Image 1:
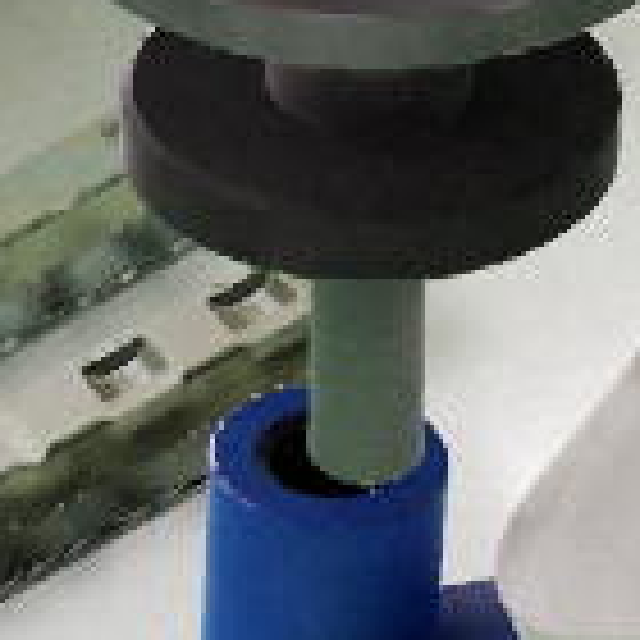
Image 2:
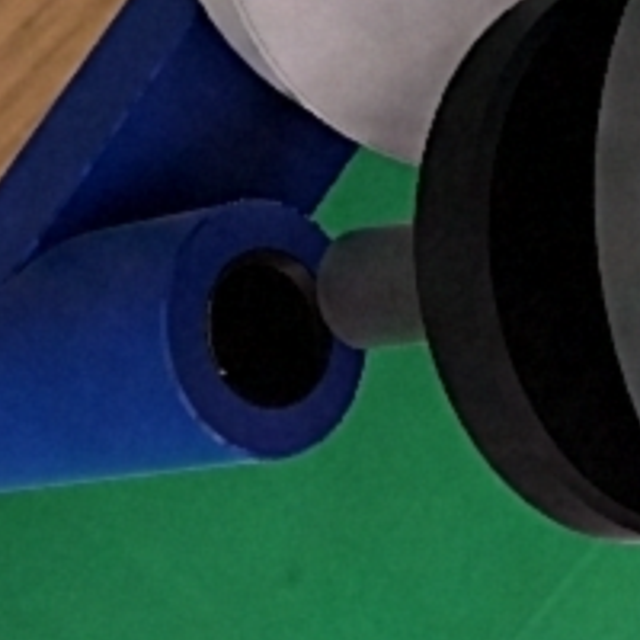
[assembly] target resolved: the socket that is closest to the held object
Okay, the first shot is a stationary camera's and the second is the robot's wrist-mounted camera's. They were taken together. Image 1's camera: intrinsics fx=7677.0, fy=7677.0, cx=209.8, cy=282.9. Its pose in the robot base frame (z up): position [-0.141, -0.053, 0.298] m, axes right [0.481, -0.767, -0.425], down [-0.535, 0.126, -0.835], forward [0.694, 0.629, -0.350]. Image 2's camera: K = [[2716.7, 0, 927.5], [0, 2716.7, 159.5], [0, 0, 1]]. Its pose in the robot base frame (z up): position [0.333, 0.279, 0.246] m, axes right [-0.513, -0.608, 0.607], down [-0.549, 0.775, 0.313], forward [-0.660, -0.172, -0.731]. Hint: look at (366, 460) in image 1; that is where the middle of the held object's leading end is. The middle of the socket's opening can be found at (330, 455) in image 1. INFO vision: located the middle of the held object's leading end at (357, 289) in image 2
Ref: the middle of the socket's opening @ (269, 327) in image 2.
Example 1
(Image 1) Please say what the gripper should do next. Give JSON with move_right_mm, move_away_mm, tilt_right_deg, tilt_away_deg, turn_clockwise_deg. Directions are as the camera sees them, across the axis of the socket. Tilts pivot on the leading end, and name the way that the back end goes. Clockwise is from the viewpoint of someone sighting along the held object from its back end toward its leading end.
{"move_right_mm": -2.5, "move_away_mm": 4.7, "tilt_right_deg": 1, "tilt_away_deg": -2, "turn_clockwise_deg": 0}
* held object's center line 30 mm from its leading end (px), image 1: (370, 93)
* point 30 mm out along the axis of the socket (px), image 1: (339, 100)
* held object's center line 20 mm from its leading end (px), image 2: (567, 264)
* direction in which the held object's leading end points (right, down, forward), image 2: [-0.77, 0.11, 0.62]
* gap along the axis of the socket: 3 mm
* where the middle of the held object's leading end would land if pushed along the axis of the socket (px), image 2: (326, 293)
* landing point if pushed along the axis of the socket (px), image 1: (365, 496)

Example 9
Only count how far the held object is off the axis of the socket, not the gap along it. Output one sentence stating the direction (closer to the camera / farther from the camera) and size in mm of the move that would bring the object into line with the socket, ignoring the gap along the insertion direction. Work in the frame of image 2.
Move it 5 mm closer to the camera.
